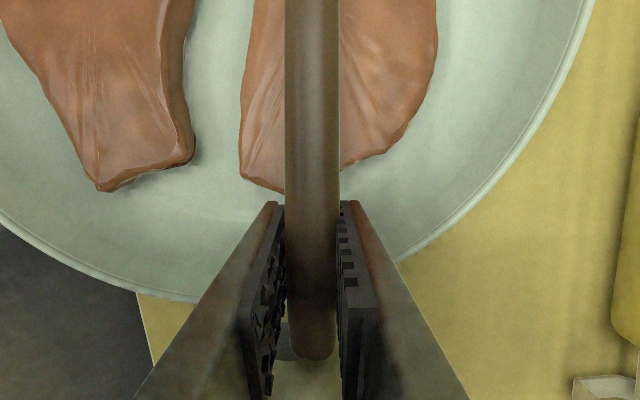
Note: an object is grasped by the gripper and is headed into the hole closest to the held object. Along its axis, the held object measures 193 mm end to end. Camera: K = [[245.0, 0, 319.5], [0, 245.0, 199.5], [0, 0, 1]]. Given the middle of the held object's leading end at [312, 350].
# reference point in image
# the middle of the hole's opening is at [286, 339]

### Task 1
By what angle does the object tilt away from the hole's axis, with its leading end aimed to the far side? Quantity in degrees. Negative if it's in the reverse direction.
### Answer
+4
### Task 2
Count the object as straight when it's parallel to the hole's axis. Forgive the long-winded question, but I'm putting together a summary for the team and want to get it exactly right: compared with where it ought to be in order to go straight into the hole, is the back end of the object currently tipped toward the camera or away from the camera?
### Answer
Toward
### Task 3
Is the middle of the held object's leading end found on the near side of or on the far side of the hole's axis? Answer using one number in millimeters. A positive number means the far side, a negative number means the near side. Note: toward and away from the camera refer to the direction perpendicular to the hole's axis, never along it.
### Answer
-5.3
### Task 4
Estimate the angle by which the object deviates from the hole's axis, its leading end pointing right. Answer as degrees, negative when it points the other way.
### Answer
+1
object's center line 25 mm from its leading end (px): [312, 274]
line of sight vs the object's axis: 43°
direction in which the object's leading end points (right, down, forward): [0.00, 0.96, 0.26]
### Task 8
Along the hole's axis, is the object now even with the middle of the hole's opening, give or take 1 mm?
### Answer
yes
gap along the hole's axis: 0.5 mm
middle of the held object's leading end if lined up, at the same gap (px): [286, 338]
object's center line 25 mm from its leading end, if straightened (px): [314, 270]
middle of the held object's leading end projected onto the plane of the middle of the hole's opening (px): [312, 352]
